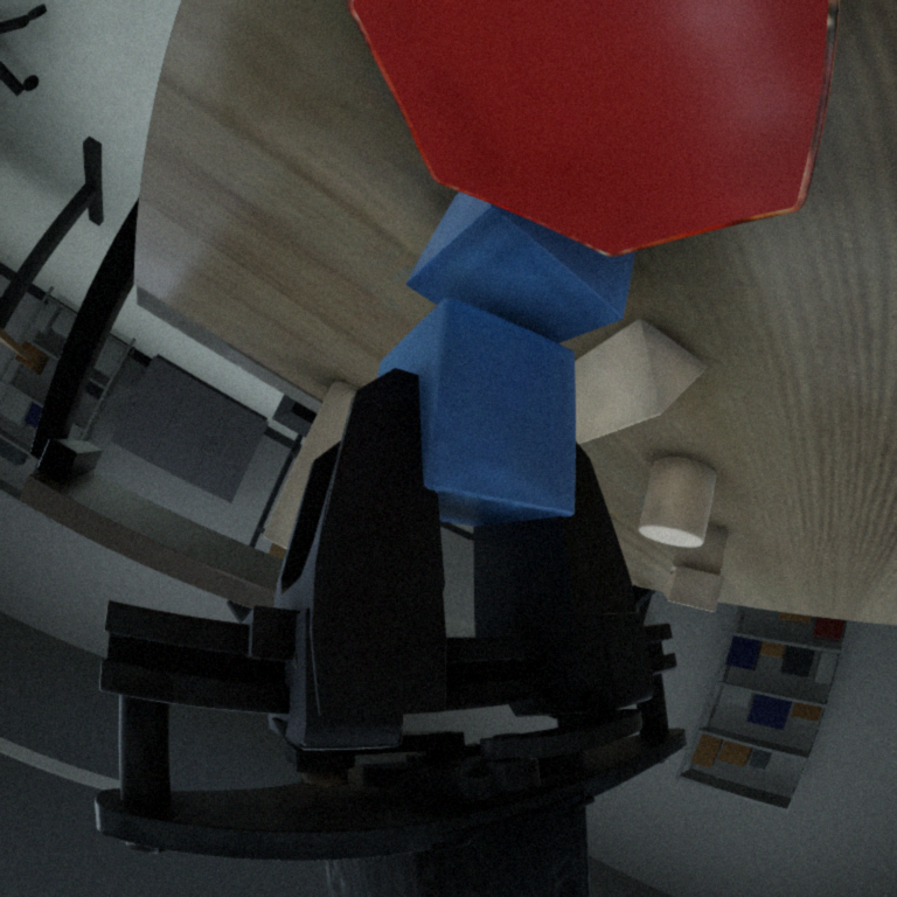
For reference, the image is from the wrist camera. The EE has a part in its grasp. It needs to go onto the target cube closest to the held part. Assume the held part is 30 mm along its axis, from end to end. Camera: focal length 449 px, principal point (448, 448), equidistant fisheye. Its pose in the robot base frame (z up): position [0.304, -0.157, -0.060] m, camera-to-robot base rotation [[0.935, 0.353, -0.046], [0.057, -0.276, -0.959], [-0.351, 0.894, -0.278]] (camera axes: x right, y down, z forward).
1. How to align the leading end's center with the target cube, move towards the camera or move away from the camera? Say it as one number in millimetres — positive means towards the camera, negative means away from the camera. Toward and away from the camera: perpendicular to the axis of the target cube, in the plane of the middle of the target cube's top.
+10.3
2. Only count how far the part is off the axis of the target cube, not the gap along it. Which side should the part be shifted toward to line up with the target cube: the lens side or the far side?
the lens side
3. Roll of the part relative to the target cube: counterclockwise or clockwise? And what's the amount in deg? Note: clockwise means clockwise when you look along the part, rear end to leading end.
1° counterclockwise
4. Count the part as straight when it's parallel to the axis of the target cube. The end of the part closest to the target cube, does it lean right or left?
It leans left.
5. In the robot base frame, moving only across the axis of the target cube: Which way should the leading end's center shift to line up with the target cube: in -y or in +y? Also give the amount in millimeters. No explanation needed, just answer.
10.2 mm +y
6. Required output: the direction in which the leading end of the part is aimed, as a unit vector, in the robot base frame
[-0.27, 0.00, -0.96]
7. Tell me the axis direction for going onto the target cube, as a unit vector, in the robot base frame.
[0.00, 0.00, -1.00]
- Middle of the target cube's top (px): (506, 298)
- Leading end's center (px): (472, 354)
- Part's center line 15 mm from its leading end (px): (466, 429)
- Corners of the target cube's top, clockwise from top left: (403, 284), (490, 205), (624, 320), (516, 360)
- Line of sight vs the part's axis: 61°
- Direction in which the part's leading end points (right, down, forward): [0.09, -0.95, 0.28]
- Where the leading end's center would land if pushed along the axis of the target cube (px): (485, 323)
